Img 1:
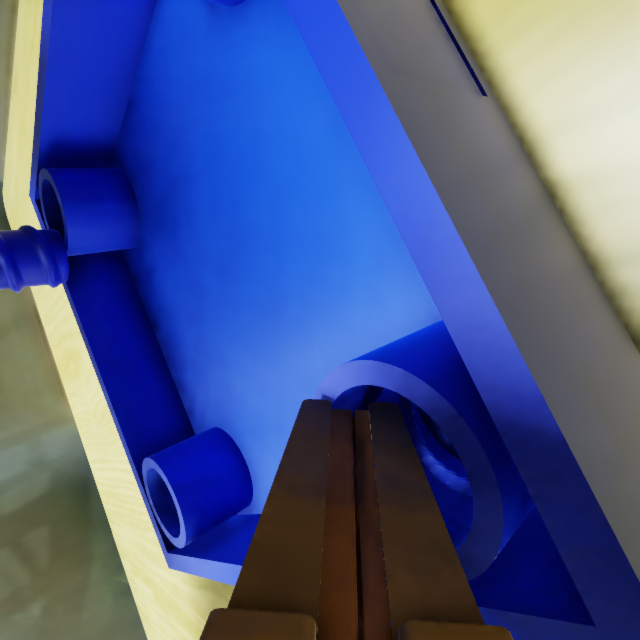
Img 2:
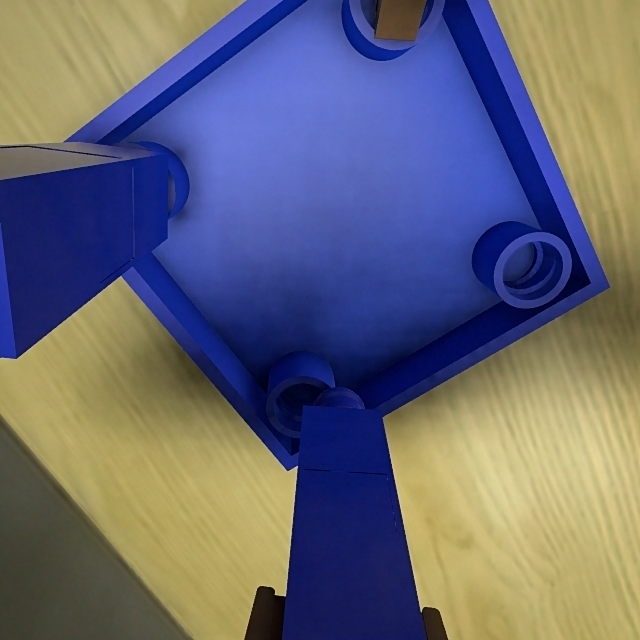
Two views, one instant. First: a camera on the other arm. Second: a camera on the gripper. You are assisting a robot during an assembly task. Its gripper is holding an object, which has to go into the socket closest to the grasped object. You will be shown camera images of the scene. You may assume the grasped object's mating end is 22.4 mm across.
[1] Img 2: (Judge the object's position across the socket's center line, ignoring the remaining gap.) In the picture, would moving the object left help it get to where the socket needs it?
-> Yes

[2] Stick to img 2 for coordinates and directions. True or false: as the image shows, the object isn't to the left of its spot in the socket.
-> True

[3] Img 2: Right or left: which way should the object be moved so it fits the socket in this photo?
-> left

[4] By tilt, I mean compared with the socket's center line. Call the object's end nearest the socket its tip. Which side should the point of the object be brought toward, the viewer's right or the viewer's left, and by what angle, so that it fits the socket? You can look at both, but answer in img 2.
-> The viewer's left, 4°

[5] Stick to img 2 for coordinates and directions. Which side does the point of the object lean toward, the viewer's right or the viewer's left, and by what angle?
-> The viewer's right, 4°

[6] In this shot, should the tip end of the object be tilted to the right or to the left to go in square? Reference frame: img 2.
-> It should be tilted to the left.
